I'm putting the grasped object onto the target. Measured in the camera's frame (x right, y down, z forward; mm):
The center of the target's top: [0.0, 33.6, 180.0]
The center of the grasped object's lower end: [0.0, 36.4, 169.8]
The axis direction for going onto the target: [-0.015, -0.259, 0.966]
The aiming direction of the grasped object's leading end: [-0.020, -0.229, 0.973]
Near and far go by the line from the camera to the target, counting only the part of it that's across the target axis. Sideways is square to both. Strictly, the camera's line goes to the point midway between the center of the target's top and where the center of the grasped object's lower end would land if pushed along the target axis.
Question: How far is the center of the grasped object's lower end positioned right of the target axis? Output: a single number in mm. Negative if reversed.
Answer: 0
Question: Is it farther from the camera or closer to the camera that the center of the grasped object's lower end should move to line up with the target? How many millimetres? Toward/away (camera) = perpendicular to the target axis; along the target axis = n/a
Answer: 0 mm
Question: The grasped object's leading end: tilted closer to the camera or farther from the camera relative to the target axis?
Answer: farther
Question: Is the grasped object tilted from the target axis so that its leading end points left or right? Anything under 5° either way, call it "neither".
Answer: neither
